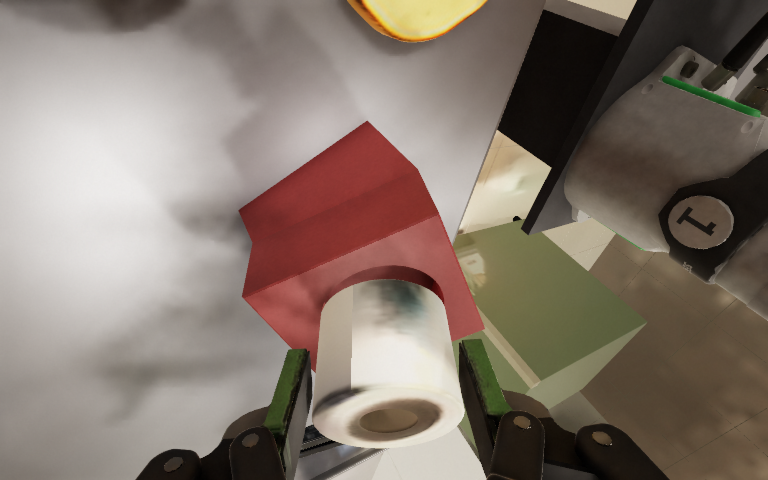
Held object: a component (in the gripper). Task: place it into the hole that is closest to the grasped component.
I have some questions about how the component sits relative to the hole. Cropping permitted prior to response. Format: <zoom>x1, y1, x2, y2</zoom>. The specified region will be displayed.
<zoom>290, 220, 540, 470</zoom>
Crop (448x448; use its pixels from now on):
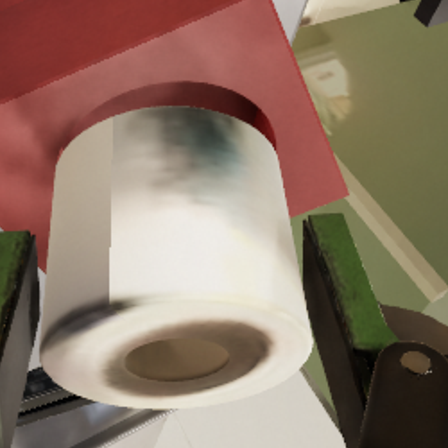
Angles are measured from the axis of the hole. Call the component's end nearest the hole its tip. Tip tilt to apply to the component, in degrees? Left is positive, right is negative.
+7°
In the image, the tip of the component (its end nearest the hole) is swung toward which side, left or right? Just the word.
right
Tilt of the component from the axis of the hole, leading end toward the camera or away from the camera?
toward
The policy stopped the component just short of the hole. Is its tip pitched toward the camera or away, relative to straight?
Its tip is pitched toward the camera.
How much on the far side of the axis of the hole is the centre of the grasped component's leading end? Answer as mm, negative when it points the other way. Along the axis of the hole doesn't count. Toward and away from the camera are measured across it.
-6
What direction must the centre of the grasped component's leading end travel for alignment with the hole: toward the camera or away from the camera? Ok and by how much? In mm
away, 6 mm
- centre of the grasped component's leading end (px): [167, 176]
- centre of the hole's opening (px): [168, 166]
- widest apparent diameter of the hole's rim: 223 px
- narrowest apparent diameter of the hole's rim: 152 px
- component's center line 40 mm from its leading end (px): [175, 329]
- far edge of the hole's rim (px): [181, 234]
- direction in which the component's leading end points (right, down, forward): [-0.04, -0.69, 0.73]
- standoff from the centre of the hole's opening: 9 mm
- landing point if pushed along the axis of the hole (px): [162, 152]
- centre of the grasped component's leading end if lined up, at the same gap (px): [173, 190]
